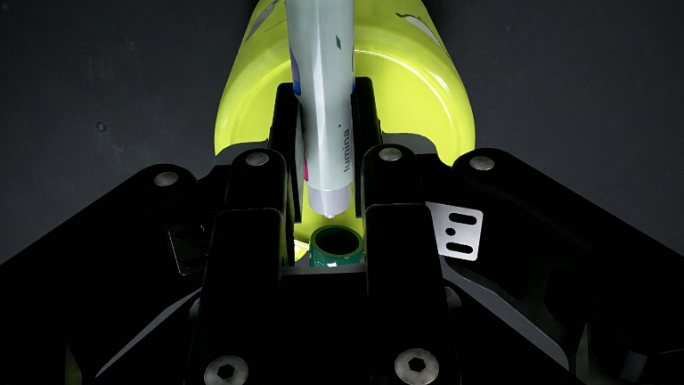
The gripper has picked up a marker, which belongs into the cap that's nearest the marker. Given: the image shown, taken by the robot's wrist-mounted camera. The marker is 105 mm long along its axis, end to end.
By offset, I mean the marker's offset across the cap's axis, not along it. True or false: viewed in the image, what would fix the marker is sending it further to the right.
True
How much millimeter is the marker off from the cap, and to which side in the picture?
3.2 mm to the left
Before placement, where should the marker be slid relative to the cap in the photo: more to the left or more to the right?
It should be slid more to the right.
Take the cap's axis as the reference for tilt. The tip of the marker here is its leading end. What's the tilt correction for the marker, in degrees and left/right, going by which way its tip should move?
7° left
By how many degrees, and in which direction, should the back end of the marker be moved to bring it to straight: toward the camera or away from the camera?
12°, away from the camera
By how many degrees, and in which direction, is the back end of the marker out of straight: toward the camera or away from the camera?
12°, toward the camera
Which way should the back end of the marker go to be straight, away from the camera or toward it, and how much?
Away from the camera, 12 degrees.
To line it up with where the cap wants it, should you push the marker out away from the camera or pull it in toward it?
Push out
